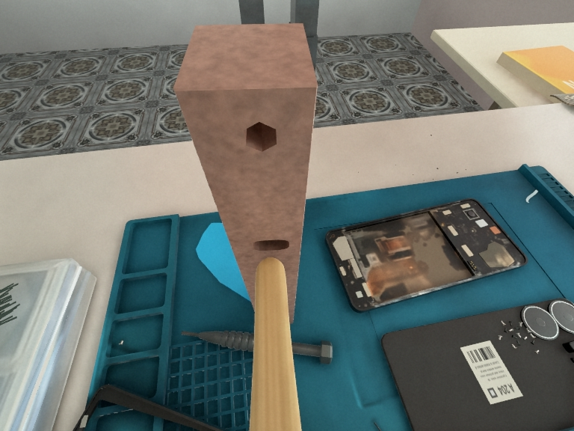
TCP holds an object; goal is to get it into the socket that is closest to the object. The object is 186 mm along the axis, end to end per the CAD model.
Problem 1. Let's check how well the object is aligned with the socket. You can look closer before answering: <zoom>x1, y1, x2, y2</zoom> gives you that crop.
<zoom>180, 190, 340, 350</zoom>
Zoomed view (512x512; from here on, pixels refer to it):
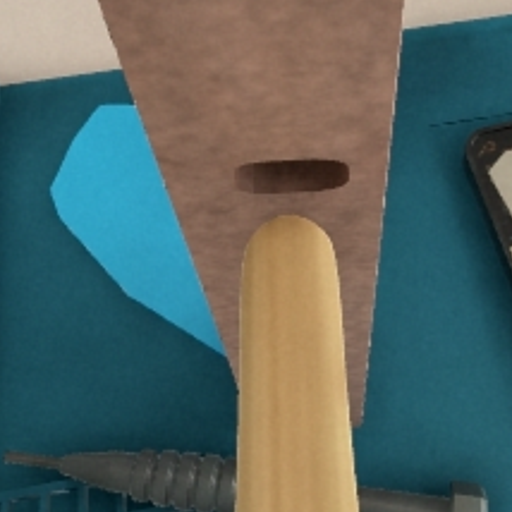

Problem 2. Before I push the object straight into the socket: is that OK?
Not yet. Tilt the object's tail end 8° farther from the camera, pivoting on its leading end. Then guide it straight in.

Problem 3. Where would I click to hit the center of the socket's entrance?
[290, 177]

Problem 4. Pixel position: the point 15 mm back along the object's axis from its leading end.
[291, 350]

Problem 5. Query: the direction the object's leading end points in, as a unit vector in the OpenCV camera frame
[-0.07, -0.73, 0.68]

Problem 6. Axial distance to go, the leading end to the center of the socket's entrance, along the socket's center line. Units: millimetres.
5.8 mm

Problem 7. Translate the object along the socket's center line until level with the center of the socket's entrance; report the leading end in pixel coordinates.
[286, 174]

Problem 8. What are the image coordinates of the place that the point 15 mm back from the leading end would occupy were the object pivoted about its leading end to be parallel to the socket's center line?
[291, 358]

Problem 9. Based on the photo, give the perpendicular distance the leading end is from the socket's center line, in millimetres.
0.8
